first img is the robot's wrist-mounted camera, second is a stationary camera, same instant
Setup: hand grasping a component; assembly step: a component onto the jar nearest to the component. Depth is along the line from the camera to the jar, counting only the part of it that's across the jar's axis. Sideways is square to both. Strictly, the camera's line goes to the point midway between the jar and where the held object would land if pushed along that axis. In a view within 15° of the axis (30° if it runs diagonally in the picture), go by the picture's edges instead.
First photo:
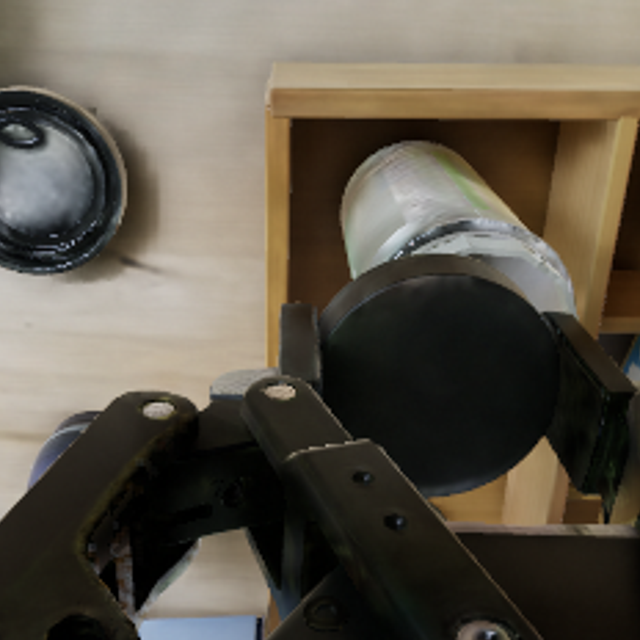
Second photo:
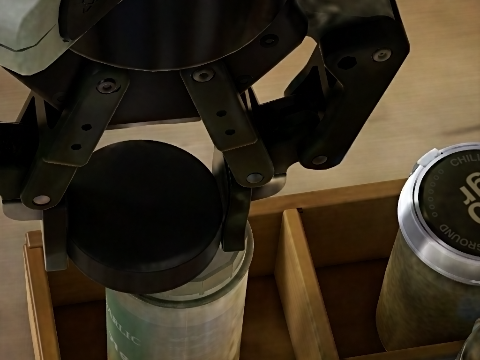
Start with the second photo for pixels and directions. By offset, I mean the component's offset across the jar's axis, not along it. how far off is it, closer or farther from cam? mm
closer, 4.9 mm

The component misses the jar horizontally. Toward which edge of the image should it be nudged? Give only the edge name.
right
